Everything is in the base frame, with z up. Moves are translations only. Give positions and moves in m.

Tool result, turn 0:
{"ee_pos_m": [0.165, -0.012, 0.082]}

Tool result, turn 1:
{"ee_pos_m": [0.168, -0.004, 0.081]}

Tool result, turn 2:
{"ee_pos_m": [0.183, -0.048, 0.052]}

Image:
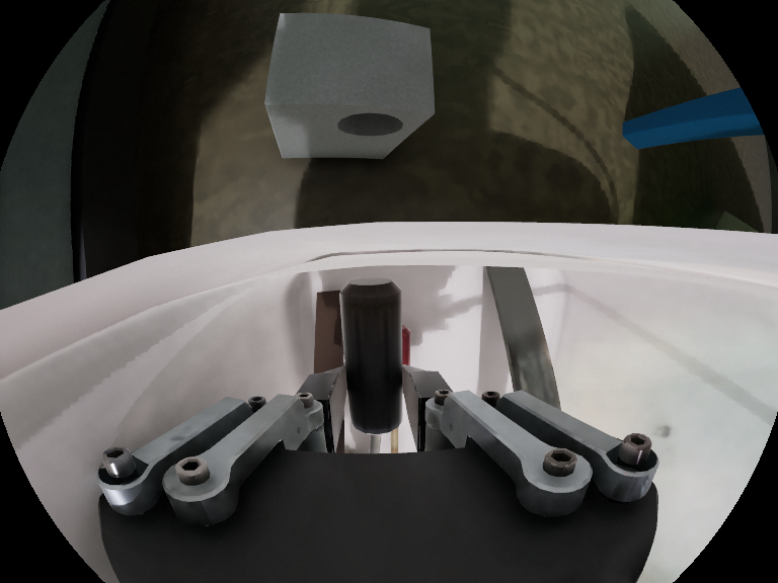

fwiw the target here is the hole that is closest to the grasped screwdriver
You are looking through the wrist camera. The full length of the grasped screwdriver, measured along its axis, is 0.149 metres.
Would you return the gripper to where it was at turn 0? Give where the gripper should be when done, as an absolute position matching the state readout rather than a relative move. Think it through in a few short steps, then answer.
Now at [0.183, -0.048, 0.052]
Move by [-0.018, 0.036, 0.030]
x: 0.183 - 0.018 = 0.165
y: -0.048 + 0.036 = -0.012
z: 0.052 + 0.030 = 0.082
=> [0.165, -0.012, 0.082]
